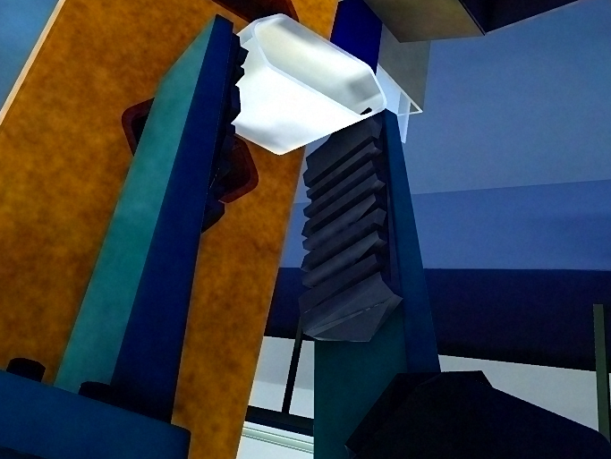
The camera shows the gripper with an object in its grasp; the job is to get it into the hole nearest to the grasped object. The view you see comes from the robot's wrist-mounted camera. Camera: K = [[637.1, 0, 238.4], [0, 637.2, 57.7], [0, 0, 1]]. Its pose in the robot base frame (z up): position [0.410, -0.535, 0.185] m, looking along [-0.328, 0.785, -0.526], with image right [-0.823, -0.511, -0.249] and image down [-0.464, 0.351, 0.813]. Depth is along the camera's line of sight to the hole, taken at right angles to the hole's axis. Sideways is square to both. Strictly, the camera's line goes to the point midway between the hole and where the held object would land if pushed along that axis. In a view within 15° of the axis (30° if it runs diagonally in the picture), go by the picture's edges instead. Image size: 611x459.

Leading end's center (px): (244, 111)

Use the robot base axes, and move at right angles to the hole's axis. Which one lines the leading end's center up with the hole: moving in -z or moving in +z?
+z

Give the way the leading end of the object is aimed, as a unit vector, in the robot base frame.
[-0.01, 1.00, 0.01]
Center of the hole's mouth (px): (193, 149)
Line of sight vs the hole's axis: 31°
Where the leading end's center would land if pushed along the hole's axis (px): (189, 141)
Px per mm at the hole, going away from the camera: 3.1
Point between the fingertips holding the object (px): (278, 100)
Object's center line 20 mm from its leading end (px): (290, 84)
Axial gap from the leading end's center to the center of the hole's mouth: 30 mm
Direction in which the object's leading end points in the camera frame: [-0.50, 0.36, 0.78]

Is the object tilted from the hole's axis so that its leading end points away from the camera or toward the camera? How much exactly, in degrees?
0°
